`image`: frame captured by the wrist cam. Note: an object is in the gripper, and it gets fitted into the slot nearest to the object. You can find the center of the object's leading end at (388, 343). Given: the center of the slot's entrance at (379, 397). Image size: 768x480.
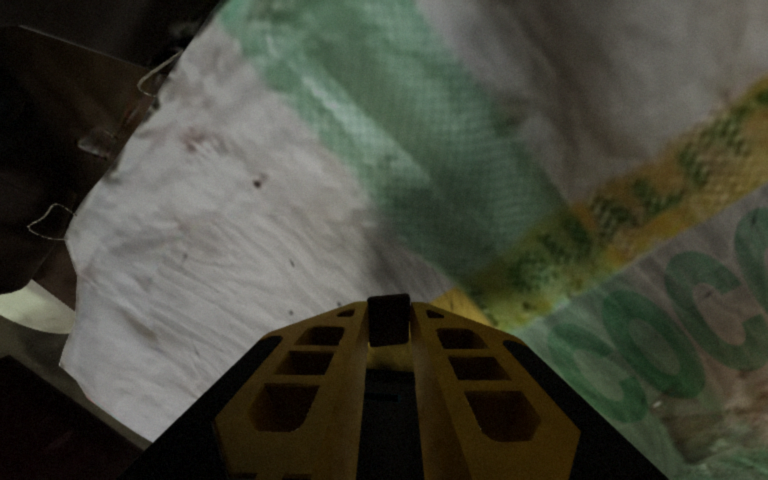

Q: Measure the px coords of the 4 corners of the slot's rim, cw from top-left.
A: (361, 392), (397, 395), (397, 402), (360, 399)
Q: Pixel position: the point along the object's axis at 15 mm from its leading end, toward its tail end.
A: (388, 315)
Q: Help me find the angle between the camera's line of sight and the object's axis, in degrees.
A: 42
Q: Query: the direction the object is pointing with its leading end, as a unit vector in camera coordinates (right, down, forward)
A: [0.01, 0.91, 0.42]
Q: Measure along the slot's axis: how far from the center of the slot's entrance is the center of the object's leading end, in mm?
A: 31.6 mm
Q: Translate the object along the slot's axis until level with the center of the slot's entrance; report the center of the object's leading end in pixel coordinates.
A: (388, 387)
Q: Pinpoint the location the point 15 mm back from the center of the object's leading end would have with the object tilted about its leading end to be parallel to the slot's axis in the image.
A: (389, 318)
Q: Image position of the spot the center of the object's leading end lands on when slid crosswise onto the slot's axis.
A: (377, 353)
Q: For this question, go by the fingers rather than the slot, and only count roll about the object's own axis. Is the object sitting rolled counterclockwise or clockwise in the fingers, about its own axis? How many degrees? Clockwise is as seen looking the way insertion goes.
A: 9° counterclockwise
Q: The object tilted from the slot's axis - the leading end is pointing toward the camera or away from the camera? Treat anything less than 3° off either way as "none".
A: toward
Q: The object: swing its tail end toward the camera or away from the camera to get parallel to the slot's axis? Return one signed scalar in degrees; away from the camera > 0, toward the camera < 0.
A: -5
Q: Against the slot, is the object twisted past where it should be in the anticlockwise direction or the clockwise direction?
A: anticlockwise
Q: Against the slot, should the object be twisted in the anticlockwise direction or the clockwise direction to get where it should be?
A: clockwise
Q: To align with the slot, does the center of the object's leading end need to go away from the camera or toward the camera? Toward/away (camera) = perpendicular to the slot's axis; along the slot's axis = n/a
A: toward
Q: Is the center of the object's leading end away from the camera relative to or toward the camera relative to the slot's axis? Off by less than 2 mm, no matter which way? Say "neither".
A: away
